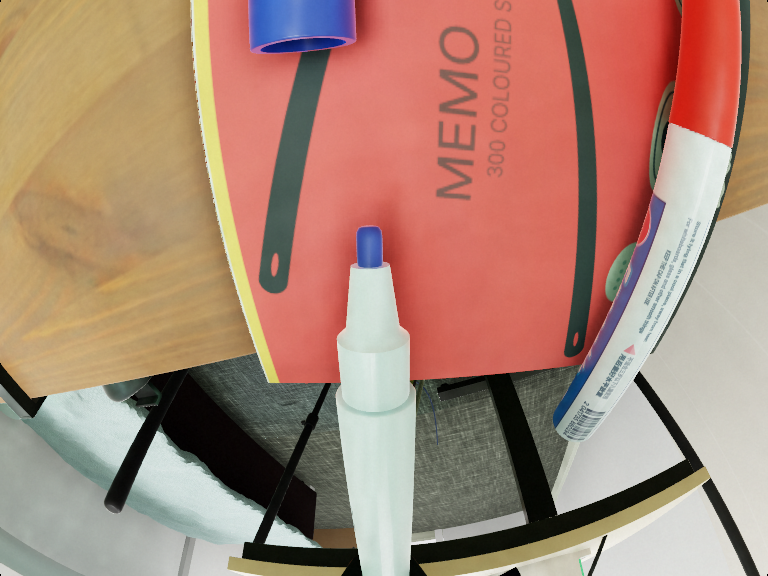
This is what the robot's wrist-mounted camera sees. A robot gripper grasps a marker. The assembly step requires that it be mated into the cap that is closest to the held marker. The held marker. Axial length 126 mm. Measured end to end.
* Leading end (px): (368, 226)
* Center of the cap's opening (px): (303, 45)
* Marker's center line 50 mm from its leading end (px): (379, 470)
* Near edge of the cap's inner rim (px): (298, 39)
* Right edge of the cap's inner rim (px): (346, 42)
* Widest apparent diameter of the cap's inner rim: 86 px
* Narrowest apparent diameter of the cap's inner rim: 12 px
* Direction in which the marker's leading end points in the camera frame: [-0.03, -0.96, -0.28]
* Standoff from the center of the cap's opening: 0.0276 m
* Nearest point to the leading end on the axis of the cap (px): (317, 218)
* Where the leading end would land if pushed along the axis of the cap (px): (362, 36)

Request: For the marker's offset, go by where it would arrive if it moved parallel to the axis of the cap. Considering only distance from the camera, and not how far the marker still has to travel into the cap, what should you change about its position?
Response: Move it farther from the camera

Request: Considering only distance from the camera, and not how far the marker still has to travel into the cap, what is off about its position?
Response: It is too close to the camera

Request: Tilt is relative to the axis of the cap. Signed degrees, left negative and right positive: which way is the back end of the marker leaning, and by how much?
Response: -2°

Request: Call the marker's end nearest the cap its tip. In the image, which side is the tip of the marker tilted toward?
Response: Right

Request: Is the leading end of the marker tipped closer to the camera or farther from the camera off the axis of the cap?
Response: Farther
